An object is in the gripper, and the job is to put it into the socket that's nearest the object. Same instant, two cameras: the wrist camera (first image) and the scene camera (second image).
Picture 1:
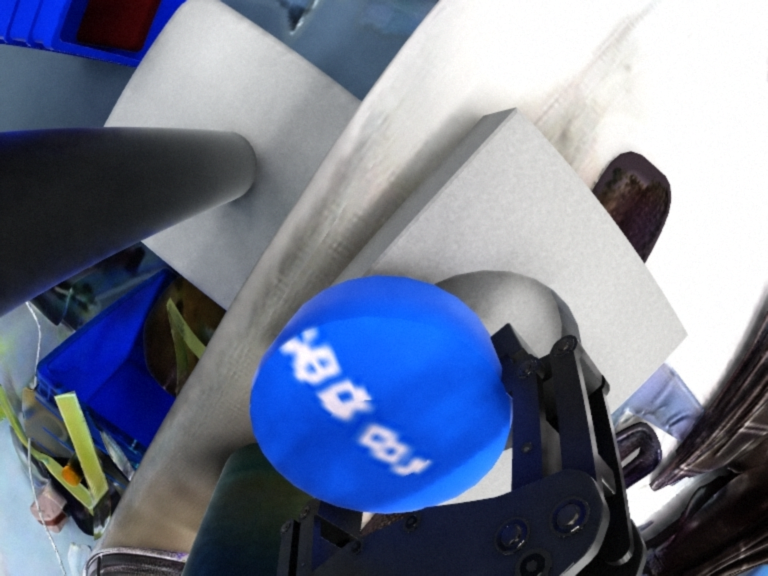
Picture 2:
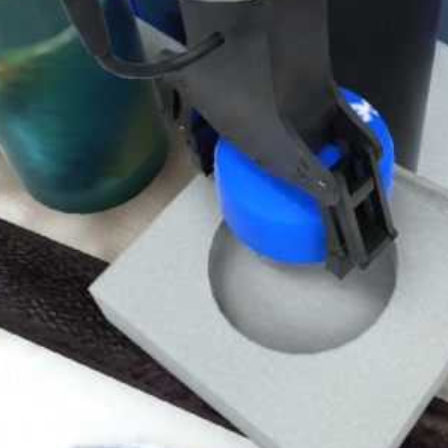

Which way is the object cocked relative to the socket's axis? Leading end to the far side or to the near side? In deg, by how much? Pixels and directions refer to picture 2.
4° to the near side
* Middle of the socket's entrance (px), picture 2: [302, 260]
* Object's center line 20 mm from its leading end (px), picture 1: [381, 421]
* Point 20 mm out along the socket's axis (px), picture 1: [493, 415]
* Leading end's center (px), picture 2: [304, 186]
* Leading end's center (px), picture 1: [385, 382]
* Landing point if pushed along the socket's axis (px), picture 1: [384, 376]
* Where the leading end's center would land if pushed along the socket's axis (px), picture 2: [304, 190]
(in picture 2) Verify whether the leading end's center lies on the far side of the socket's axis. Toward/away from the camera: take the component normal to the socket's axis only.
Yes
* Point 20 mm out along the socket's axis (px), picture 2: [301, 239]
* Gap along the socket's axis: 4 mm
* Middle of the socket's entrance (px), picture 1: [479, 379]
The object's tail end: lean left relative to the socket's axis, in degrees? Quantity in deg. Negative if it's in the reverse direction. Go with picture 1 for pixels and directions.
4
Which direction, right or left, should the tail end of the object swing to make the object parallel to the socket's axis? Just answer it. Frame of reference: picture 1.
Right
